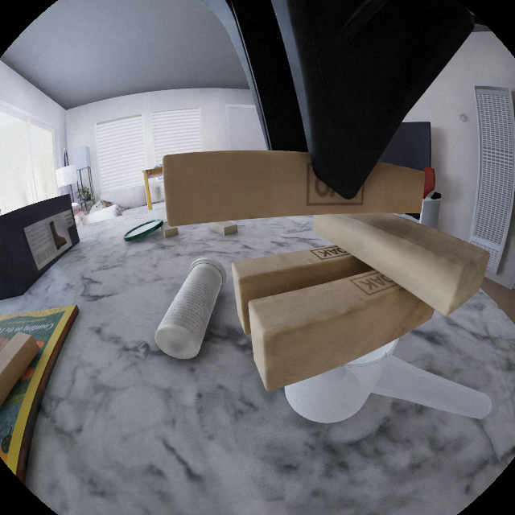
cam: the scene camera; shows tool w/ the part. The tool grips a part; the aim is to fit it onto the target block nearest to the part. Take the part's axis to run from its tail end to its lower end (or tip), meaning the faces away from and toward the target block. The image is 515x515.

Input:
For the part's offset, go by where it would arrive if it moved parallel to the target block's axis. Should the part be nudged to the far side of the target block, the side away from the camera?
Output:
Yes
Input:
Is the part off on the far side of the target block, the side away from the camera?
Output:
No
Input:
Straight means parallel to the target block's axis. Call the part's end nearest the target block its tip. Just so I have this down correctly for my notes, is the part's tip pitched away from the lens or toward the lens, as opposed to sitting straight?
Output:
Toward
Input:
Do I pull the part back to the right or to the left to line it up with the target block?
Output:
left
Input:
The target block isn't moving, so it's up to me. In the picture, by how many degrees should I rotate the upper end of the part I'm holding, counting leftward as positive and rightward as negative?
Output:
2°
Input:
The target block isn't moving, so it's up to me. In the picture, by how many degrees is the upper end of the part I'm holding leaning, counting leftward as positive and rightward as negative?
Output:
-2°
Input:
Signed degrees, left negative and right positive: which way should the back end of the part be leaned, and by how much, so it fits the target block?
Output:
-2°
